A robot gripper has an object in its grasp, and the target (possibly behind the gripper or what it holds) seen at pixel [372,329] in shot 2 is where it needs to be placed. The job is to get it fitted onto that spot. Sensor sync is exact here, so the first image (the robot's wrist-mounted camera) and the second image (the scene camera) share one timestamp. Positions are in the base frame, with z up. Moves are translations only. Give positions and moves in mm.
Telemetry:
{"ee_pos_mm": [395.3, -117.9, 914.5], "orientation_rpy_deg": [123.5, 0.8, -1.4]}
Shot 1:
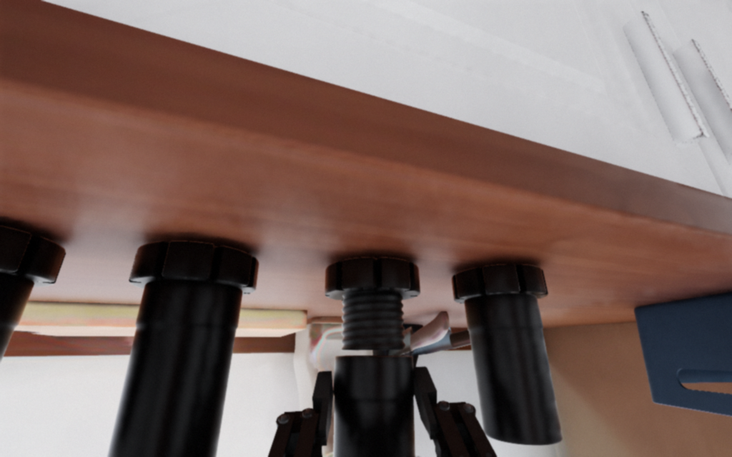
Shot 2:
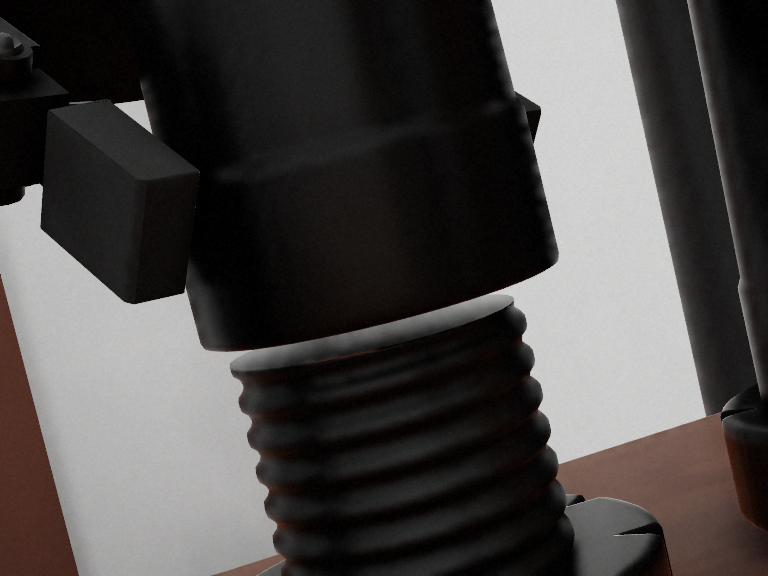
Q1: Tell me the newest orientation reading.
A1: [123.5, 0.8, -1.4]
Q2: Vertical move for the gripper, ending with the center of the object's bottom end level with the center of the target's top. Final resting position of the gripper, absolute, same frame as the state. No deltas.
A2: [395.3, -117.9, 911.5]
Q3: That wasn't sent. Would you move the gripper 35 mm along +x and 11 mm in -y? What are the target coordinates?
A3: [430.3, -128.9, 914.5]
